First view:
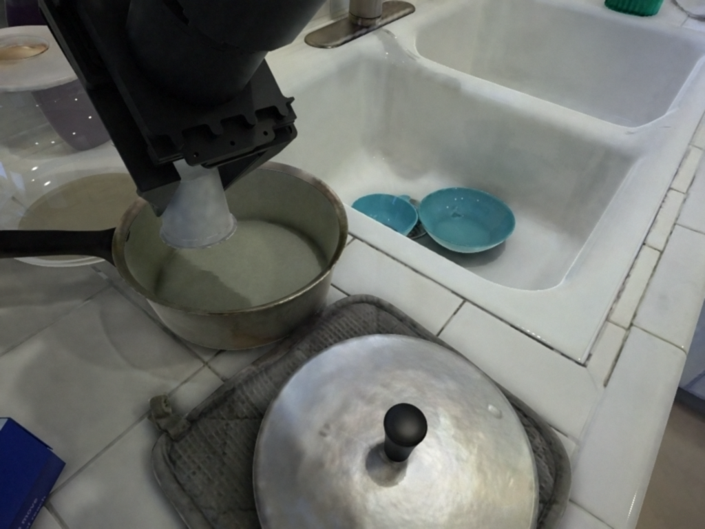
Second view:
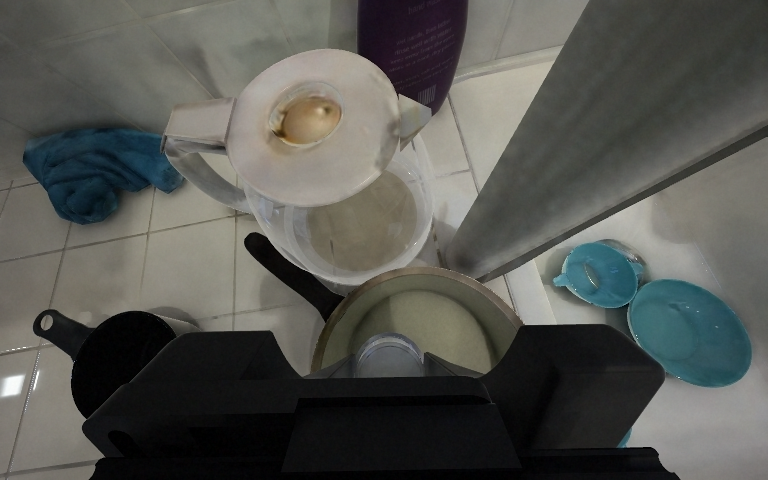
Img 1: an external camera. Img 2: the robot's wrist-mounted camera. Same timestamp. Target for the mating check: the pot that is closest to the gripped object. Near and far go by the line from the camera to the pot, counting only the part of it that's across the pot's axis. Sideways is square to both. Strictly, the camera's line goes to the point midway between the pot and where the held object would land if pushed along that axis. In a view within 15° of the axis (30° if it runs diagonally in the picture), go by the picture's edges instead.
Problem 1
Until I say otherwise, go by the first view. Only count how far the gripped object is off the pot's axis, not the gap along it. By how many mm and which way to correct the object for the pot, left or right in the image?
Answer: 24.1 mm right

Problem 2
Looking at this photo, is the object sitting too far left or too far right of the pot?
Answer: It's sitting too far left.

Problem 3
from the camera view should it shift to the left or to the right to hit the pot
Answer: to the right

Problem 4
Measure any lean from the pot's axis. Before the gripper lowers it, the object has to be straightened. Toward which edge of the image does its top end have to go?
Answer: Left

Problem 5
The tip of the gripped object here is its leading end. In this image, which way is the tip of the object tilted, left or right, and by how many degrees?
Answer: Left, 2 degrees

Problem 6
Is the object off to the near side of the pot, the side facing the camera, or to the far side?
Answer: near

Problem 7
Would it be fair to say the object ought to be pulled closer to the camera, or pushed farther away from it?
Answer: pushed

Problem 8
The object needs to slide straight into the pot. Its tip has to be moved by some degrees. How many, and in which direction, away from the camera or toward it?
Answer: 8 degrees, away from the camera.

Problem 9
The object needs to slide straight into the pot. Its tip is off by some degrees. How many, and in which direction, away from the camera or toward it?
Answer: 8 degrees, toward the camera.

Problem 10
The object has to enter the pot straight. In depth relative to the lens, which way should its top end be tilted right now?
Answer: Toward the lens
